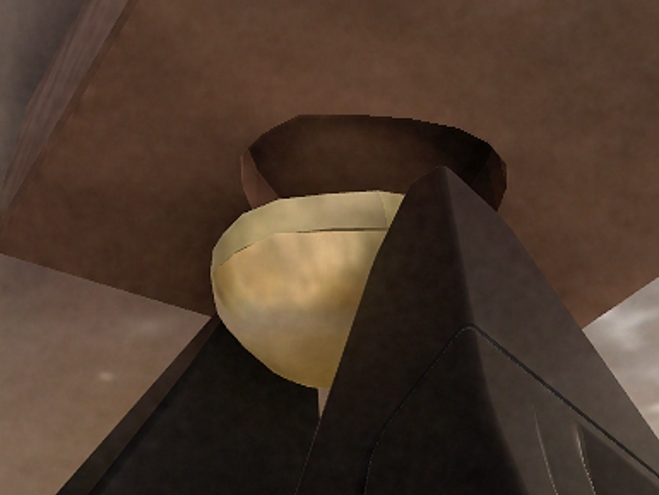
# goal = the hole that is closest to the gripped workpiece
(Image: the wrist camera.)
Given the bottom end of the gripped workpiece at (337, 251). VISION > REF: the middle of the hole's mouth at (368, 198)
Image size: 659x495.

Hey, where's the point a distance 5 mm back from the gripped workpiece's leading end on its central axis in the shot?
(344, 292)
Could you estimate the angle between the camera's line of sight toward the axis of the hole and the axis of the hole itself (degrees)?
49 degrees
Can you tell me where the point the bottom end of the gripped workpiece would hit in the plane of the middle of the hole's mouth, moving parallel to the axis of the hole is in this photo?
(334, 203)
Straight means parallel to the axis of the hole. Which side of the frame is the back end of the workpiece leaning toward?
Right
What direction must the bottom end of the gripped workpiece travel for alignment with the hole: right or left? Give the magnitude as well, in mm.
Right, 3.8 mm
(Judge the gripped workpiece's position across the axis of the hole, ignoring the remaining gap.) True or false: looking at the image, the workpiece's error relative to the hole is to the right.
False
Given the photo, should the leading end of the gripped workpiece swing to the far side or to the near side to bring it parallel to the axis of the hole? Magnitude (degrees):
Far side, 6 degrees
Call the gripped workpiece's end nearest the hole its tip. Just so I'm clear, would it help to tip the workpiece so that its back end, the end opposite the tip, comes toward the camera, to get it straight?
Yes
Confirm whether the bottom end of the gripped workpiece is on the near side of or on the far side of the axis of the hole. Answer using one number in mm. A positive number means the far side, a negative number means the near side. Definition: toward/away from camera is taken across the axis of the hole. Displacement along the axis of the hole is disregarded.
+0.4
